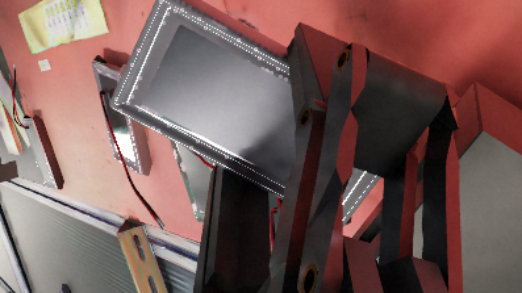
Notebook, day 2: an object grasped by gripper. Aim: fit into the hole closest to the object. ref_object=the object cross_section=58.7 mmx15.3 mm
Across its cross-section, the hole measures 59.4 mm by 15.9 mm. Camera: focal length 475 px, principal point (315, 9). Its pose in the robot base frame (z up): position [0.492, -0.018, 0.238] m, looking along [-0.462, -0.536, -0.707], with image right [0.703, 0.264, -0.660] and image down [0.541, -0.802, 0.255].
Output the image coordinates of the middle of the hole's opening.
(388, 210)
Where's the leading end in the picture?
(384, 177)
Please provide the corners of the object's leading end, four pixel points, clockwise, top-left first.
(420, 125), (421, 132), (349, 226), (350, 218)
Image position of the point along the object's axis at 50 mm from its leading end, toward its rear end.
(279, 120)
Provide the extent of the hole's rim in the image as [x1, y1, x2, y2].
[349, 157, 428, 266]
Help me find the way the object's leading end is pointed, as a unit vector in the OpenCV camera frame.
[0.87, 0.49, 0.06]
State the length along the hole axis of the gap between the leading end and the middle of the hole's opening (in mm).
8 mm
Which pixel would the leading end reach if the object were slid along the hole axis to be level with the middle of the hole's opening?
(400, 188)
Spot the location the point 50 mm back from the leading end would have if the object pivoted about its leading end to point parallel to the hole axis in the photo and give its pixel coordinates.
(284, 111)
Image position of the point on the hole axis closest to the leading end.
(372, 199)
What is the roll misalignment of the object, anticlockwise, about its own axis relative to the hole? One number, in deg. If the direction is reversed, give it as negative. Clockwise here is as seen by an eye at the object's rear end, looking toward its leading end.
0.8
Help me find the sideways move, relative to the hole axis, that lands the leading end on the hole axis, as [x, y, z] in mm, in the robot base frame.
[1.8, -6.3, 7.5]
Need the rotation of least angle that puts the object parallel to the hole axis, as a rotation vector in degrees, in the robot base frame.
[0, -9, 3]
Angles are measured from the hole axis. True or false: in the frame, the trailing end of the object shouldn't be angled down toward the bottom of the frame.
True
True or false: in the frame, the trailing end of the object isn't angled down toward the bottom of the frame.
False
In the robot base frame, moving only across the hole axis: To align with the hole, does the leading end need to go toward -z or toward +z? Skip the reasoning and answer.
+z
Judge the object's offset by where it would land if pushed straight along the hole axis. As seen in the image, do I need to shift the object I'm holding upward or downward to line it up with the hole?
downward
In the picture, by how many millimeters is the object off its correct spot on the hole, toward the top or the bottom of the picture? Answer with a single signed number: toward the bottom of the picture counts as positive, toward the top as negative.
-10 mm
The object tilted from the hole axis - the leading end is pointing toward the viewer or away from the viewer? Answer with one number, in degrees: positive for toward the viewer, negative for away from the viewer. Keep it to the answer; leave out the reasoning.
-7.9
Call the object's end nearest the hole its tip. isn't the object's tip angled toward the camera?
no
